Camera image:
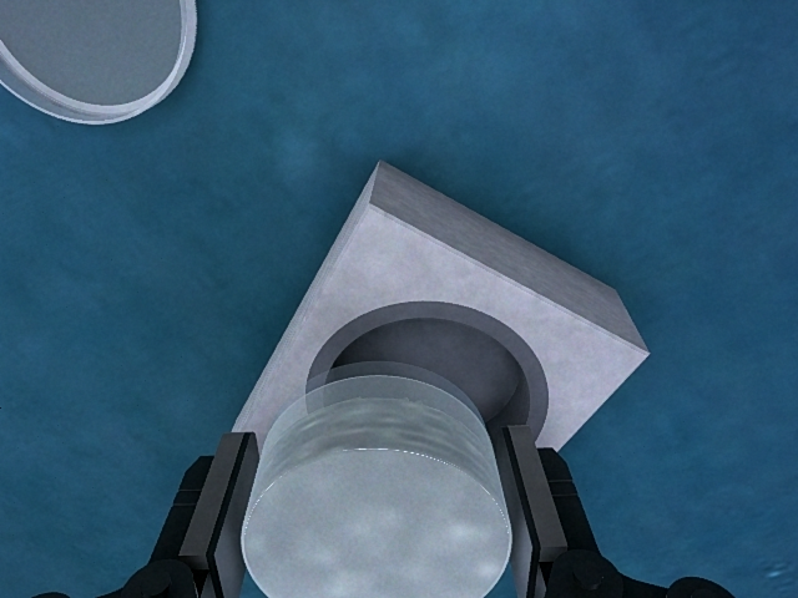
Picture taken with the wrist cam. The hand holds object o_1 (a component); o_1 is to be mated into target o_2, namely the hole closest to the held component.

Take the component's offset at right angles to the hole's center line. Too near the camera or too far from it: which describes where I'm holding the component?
Too far from it.

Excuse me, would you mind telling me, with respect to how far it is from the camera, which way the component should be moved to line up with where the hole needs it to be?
Nearer the camera

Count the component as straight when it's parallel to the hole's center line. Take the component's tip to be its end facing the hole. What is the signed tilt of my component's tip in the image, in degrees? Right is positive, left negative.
-3.8°

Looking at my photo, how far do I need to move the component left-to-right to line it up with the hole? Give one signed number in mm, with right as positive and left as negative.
+11.8 mm

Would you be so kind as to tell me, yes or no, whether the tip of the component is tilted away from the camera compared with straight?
Yes

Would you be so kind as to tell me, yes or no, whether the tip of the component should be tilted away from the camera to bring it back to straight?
No

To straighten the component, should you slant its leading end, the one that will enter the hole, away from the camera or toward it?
toward
